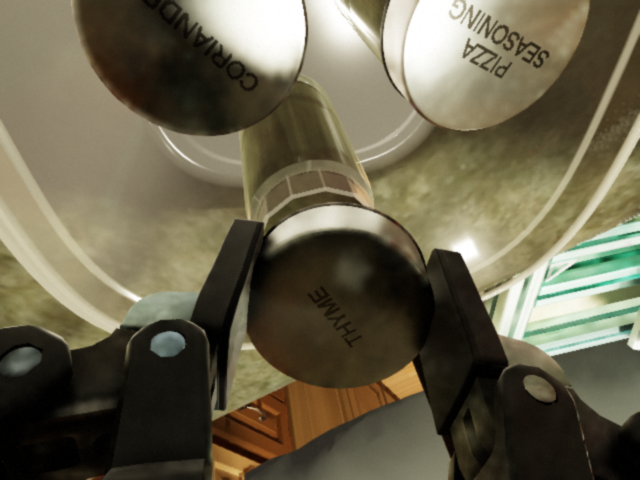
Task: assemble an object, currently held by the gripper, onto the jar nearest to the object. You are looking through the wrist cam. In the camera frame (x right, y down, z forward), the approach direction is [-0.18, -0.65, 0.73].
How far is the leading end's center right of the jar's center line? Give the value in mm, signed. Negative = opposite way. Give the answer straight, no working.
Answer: +1.7
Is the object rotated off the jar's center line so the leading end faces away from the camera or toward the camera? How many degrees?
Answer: Away, 19 deg
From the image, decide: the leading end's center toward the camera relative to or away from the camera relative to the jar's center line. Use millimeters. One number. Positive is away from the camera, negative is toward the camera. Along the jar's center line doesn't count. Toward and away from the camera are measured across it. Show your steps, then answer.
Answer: Leading end at (337, 284), jar at (318, 239)
Gap along the axis ≈ 22.5 mm
Pushed straight on, it lands at (321, 228)
Its miss has a component of 10.5 px toward the camera
Scale that way ≈ 2.51 px/mm
Offset = 10.5 / 2.51 = 4.2 mm
=> -4.2
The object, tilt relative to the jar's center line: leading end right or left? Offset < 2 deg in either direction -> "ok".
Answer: Right
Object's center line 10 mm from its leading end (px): (337, 306)
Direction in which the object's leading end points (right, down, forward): [0.05, -0.42, 0.91]
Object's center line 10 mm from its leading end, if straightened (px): (346, 315)
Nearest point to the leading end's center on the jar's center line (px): (334, 296)
